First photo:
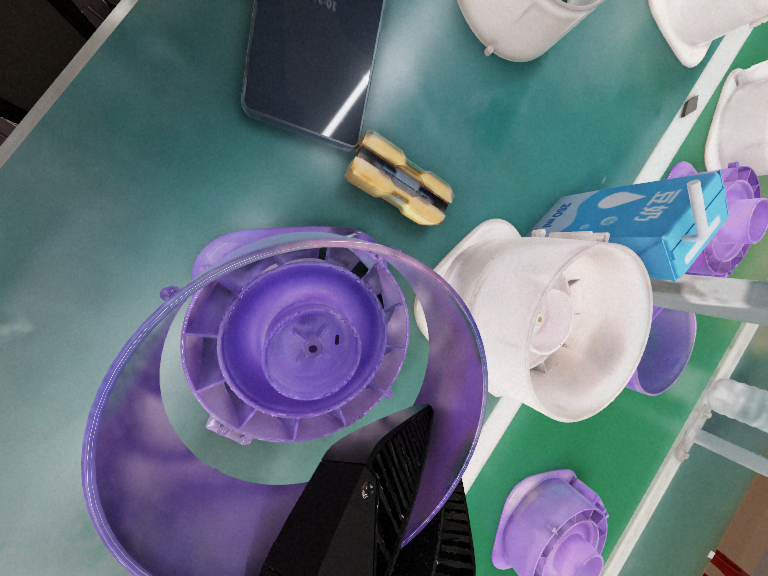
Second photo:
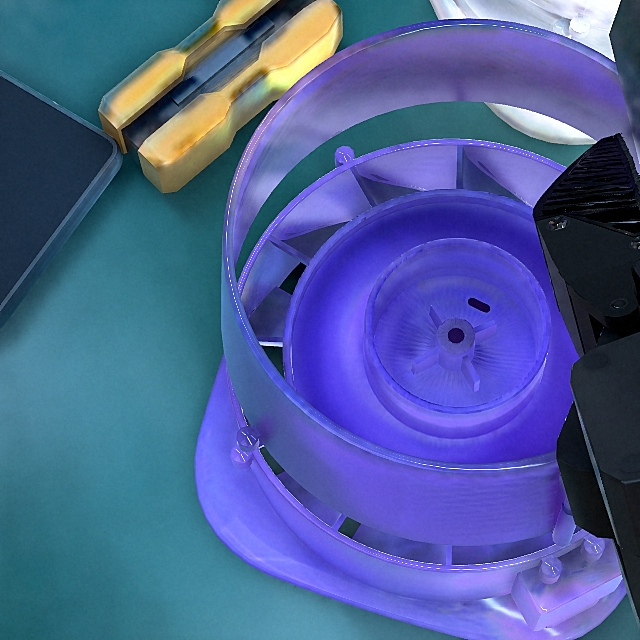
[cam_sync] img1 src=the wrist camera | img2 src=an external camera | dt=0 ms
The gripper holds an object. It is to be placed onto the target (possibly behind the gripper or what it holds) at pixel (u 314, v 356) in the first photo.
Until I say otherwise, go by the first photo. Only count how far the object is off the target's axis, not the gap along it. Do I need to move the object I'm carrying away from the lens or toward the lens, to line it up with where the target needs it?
I need to move it toward the lens.

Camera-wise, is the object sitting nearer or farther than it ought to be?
farther

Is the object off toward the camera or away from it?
away
